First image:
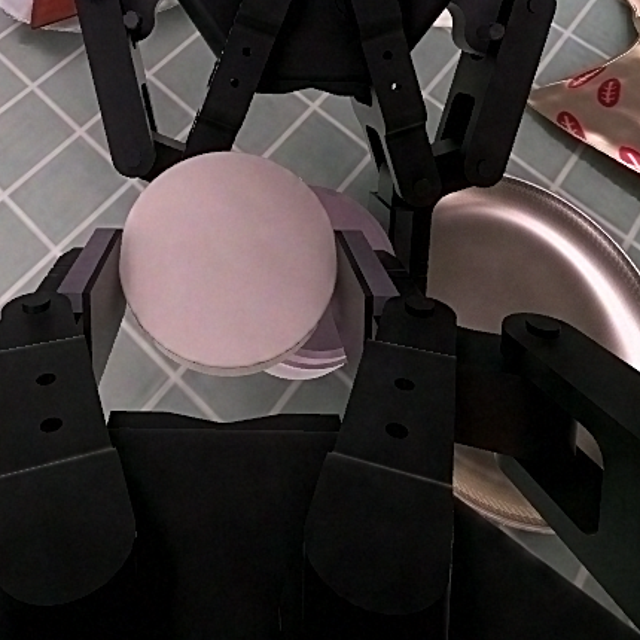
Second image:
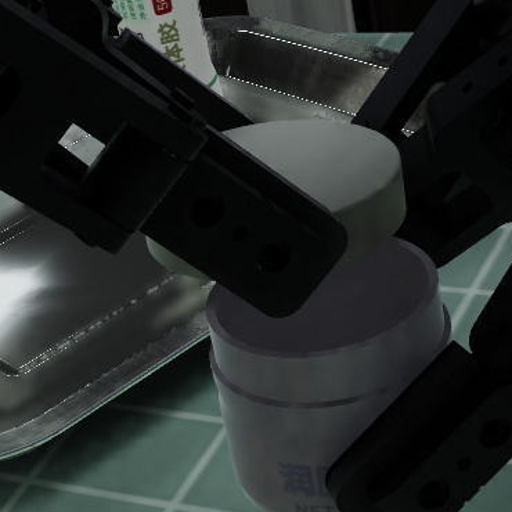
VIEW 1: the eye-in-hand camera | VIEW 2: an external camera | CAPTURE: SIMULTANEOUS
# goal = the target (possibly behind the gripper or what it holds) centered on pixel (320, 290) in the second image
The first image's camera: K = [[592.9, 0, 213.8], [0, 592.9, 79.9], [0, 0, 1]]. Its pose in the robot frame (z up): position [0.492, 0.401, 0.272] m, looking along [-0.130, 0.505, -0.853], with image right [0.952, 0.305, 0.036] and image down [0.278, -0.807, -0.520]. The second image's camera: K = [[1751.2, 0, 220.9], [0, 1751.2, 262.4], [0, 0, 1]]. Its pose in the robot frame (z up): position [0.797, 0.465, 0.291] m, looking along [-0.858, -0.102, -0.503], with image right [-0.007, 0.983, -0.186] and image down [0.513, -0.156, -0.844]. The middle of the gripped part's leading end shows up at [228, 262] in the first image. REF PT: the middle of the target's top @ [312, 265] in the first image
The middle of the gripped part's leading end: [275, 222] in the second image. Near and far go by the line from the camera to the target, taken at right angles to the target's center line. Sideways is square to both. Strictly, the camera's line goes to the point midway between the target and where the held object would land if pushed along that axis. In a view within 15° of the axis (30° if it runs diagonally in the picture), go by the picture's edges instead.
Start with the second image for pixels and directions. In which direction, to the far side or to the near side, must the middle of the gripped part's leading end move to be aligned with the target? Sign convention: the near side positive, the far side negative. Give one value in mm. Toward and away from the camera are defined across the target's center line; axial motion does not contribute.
+21.9
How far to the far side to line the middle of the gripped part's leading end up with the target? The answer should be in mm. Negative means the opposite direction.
-21.9
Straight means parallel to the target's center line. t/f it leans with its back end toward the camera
false
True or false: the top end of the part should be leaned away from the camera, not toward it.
False
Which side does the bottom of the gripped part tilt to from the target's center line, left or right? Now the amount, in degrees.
2.6° left
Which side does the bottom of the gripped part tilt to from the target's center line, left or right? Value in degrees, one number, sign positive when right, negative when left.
-2.6
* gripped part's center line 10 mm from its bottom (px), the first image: [227, 249]
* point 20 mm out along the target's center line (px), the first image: [328, 243]
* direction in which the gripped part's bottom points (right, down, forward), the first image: [0.03, 0.57, 0.82]
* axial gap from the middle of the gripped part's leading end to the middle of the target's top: 4.3 mm
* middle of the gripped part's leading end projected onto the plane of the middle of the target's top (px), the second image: [279, 240]
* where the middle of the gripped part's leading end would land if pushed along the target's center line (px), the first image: [227, 267]
